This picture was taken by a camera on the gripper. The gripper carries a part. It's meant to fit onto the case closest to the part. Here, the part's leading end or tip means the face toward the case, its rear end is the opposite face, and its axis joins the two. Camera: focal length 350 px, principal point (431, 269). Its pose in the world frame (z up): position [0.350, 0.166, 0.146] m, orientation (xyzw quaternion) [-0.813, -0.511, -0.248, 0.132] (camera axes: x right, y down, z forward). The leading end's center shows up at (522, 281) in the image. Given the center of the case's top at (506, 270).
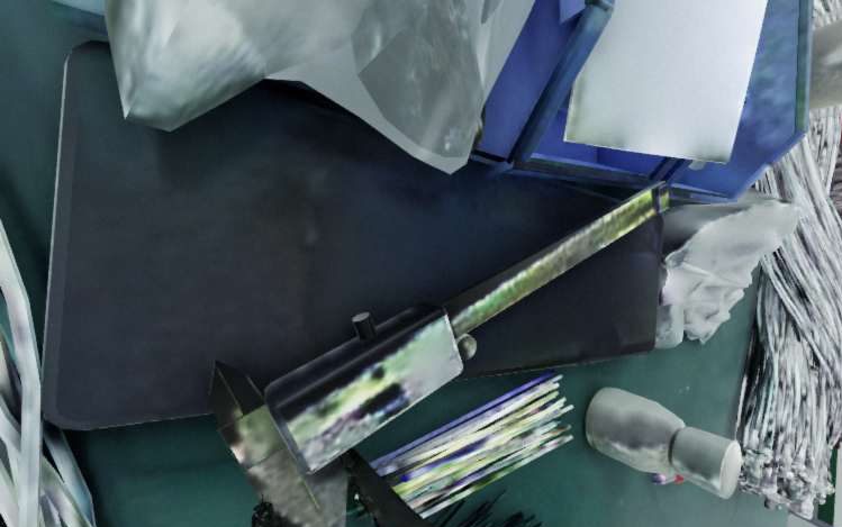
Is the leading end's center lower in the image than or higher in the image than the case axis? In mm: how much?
lower, 4 mm
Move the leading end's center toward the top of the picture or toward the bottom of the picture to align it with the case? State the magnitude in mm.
up, 4 mm
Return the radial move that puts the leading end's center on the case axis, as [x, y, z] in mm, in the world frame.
[-3.5, 2.4, 0.0]
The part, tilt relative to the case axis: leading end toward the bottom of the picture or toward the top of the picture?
up
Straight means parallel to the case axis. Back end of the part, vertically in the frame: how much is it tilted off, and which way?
5°, down
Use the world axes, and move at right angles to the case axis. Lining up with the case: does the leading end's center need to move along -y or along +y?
+y
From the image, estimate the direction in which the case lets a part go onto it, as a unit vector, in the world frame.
[0.00, 0.00, -1.00]
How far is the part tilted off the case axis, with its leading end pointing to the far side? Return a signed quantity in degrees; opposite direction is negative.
1
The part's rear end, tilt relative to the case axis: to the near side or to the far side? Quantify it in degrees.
near side, 1°
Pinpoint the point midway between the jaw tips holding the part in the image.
(307, 480)
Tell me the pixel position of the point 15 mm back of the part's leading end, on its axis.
(549, 286)
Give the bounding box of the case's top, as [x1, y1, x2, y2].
[37, 27, 666, 438]
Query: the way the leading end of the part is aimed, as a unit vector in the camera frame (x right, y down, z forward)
[-0.52, -0.13, 0.85]
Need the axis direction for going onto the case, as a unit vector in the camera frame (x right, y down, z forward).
[-0.54, -0.04, 0.84]
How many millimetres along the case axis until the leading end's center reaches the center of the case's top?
11 mm
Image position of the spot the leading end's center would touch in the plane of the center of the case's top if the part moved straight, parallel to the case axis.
(505, 279)
